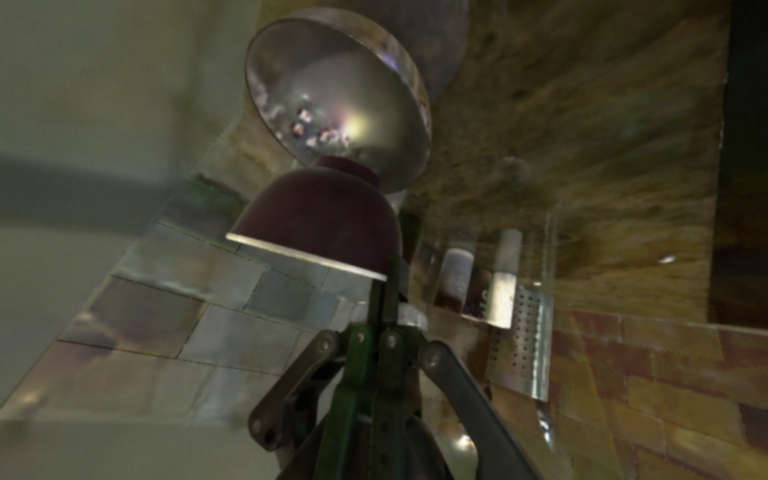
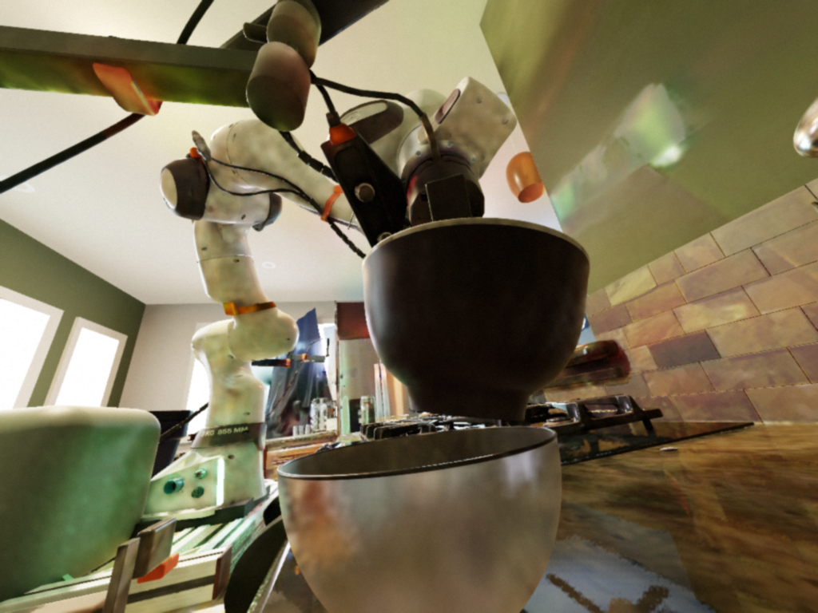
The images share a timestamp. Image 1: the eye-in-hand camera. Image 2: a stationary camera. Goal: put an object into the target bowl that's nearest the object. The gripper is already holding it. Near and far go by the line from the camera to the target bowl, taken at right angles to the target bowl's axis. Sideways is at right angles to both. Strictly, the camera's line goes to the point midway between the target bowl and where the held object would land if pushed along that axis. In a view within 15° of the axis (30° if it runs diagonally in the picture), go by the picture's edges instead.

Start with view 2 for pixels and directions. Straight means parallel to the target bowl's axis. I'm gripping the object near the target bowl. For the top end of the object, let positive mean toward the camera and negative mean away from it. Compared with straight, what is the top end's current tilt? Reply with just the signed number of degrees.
3

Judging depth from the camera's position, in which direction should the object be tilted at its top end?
Away from the camera's position

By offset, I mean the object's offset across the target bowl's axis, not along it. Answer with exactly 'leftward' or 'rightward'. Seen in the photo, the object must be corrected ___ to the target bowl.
leftward

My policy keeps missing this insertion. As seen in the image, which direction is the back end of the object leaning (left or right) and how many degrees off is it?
Right, 11 degrees

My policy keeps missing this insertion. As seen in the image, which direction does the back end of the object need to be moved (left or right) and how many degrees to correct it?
Left, 11 degrees

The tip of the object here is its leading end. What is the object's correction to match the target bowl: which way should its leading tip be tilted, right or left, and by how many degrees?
Right, 11 degrees

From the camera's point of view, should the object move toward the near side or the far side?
Toward the far side.
